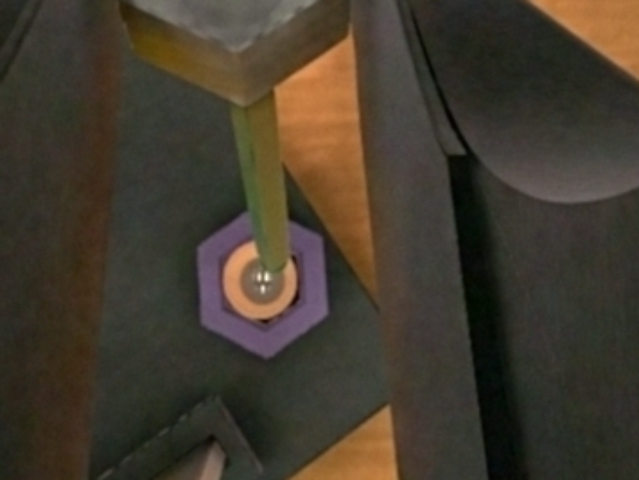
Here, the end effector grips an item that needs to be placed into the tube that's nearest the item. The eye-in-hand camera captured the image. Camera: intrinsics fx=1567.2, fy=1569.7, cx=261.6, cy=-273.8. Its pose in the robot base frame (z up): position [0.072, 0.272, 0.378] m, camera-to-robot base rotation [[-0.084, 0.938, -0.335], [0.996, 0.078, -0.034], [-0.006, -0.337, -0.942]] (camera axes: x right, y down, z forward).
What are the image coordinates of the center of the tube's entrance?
(259, 279)
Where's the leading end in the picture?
(274, 261)
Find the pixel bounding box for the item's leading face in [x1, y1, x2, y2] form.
[260, 247, 287, 275]
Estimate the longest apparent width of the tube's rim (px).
65
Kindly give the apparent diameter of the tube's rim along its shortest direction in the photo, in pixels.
61
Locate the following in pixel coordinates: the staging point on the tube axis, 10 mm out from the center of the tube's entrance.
(259, 279)
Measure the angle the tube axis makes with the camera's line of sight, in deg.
1
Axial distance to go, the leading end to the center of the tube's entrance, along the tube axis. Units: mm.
Hard to tell when looking along the axis: probably 0 to 29 mm. A look from the side would help.
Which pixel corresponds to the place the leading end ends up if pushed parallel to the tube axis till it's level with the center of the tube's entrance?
(274, 263)
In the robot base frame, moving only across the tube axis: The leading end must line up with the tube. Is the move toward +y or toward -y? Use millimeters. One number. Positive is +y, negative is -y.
-2.2
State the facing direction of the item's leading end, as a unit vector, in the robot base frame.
[0.17, 0.04, -0.99]
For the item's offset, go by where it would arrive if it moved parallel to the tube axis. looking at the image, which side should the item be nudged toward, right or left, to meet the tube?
left
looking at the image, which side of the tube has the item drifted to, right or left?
right
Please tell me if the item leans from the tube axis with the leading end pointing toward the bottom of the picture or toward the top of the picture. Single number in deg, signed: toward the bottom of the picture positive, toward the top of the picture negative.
10
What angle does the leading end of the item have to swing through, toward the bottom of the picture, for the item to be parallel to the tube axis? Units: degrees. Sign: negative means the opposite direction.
-10
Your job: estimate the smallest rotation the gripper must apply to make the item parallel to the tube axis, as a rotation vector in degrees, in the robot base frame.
[-2, 10, 0]
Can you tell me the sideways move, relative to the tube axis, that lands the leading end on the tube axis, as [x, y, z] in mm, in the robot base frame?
[2.8, -2.2, 0.0]
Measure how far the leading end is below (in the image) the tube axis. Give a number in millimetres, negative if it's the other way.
-2.6
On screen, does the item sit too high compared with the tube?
Yes
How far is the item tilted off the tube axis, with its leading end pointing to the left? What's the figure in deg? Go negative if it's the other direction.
-2
